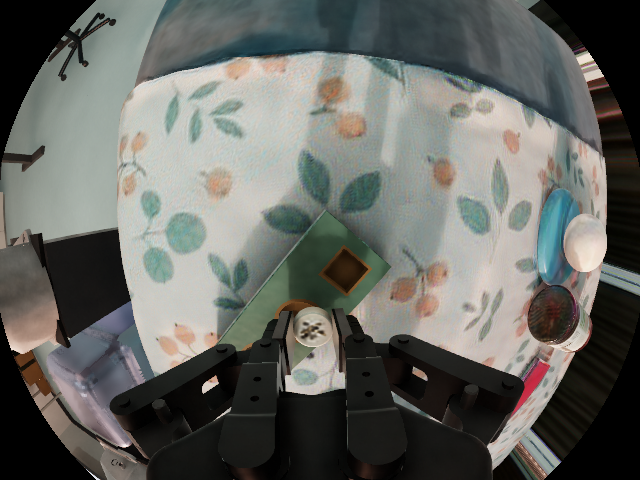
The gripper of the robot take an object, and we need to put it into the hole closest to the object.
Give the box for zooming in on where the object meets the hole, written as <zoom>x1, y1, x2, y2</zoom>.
<zoom>240, 240, 370, 370</zoom>
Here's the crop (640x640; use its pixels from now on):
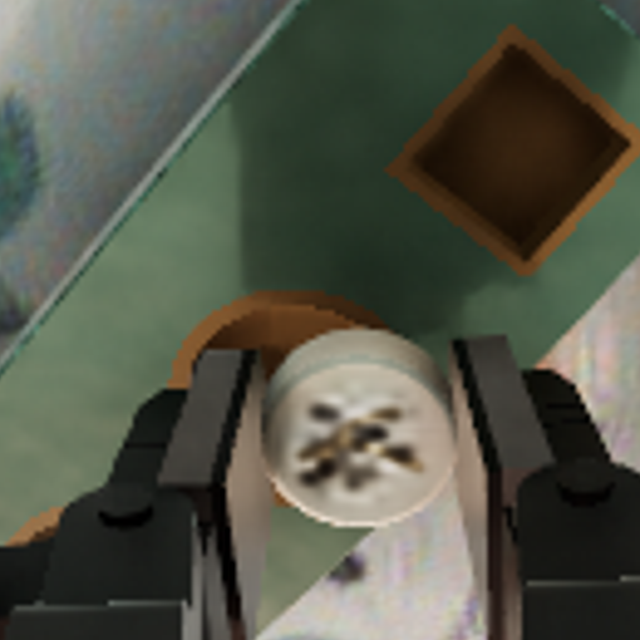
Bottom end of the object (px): [359, 412]
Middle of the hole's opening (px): [294, 403]
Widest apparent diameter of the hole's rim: 218 px
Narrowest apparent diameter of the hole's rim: 185 px
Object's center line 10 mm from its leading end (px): [359, 445]
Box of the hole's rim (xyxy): [186, 305, 404, 492]
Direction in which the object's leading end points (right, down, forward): [-0.03, -0.04, 1.00]
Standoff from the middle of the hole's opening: 5 mm
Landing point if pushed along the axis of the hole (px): [358, 394]
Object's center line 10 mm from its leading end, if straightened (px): [361, 452]
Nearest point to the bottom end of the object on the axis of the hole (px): [293, 421]

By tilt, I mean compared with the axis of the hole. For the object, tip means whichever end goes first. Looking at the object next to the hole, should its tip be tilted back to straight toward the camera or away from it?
Its tip should be tilted back toward the camera.

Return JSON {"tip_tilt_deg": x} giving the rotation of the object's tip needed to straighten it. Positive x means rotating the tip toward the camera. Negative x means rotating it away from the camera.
{"tip_tilt_deg": 6.3}

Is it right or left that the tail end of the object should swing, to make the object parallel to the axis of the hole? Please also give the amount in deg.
0.9° right

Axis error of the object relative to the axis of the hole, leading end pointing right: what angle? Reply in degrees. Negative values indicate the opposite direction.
+0.9
